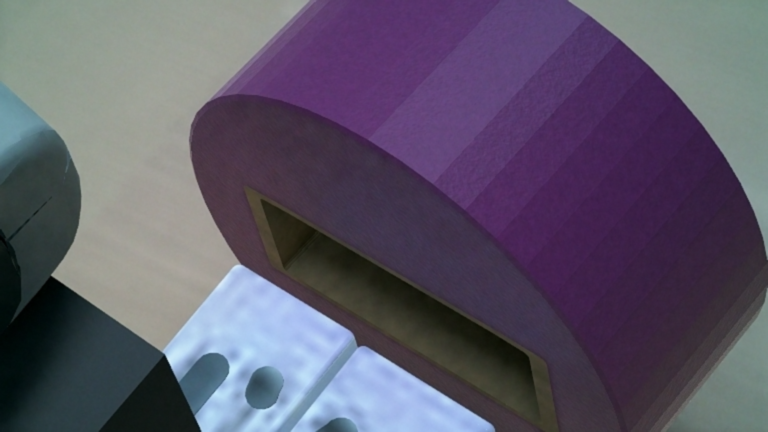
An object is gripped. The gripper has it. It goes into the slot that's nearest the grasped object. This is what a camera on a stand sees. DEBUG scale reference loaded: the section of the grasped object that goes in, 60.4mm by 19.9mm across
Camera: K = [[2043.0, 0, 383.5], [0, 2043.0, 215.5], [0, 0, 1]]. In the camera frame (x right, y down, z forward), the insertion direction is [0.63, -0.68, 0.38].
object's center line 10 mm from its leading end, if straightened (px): (338, 399)
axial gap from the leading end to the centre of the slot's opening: 11.8 mm
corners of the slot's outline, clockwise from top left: (258, 195), (528, 353), (542, 426), (284, 270)
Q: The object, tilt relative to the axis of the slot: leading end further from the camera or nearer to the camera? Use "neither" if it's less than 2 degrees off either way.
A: nearer
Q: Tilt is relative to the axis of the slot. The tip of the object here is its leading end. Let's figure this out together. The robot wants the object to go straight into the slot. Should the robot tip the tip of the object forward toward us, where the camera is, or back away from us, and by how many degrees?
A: Back away from us, 5 degrees.
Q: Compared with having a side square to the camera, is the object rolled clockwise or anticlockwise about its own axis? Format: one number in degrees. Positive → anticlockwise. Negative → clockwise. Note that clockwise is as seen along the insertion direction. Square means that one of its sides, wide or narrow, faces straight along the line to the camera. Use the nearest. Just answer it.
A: 21
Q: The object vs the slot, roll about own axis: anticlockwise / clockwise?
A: clockwise
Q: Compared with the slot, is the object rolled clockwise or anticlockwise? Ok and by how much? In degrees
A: clockwise, 7 degrees
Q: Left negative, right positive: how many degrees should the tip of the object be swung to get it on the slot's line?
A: 3°
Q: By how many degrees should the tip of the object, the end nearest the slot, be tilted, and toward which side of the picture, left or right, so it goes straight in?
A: 3° to the right
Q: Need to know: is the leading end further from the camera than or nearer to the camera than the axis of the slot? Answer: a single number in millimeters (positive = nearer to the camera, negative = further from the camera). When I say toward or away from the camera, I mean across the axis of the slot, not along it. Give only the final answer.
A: 1.6
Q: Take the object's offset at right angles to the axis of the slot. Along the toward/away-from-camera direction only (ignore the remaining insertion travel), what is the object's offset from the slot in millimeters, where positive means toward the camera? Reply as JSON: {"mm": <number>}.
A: {"mm": 1.6}
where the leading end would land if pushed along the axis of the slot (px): (411, 317)
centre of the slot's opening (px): (398, 309)
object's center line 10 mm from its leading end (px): (339, 401)
